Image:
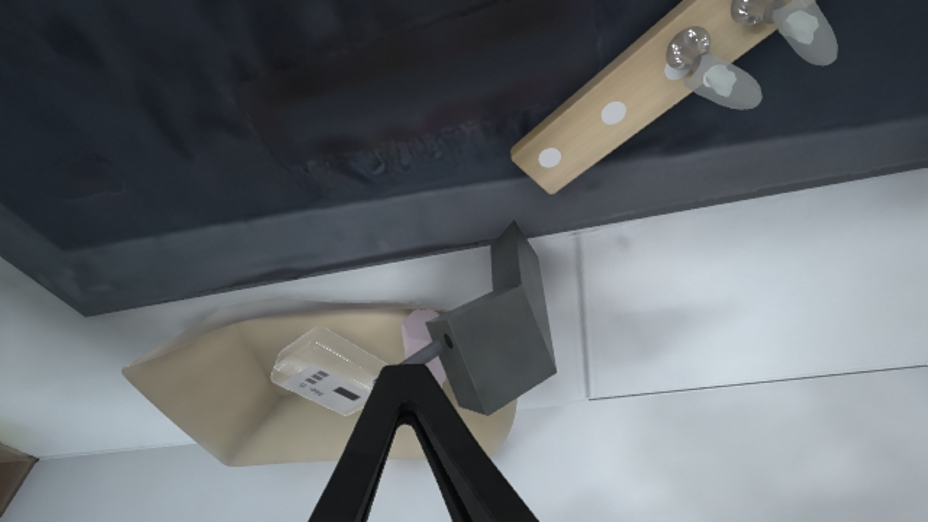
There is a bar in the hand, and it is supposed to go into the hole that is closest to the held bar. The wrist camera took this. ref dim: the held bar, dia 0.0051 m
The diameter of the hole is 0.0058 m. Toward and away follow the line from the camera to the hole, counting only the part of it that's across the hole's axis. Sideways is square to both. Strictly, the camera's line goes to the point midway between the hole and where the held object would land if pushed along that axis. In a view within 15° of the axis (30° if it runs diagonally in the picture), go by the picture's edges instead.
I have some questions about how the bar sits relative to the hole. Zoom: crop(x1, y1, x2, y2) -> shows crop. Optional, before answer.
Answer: crop(340, 260, 490, 410)
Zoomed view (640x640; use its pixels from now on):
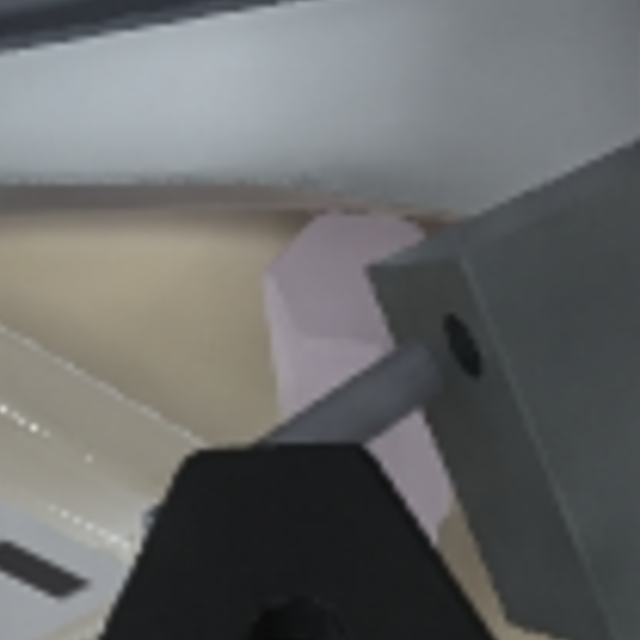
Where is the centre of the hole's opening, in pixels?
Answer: [463, 346]
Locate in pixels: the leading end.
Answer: [425, 366]
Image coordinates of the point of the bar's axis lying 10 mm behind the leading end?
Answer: [332, 428]
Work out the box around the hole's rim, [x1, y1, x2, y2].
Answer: [444, 314, 482, 379]
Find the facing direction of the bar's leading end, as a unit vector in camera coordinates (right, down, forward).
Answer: [0.72, -0.39, 0.57]
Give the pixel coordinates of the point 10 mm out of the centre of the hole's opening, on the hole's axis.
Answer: [358, 399]
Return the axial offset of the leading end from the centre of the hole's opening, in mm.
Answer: 2.1
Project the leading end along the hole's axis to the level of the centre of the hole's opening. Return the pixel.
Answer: [447, 355]
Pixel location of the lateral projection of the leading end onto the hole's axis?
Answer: [441, 357]
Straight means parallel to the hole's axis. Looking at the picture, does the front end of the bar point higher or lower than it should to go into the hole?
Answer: higher
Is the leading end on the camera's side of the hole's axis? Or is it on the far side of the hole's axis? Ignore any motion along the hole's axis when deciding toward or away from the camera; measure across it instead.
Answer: Far side
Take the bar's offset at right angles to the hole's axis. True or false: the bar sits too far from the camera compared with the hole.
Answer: True
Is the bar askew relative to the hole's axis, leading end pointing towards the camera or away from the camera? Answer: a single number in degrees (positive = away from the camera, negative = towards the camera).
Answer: +7
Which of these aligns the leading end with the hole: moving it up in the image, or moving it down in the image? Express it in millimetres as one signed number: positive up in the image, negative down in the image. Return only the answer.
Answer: 0.0
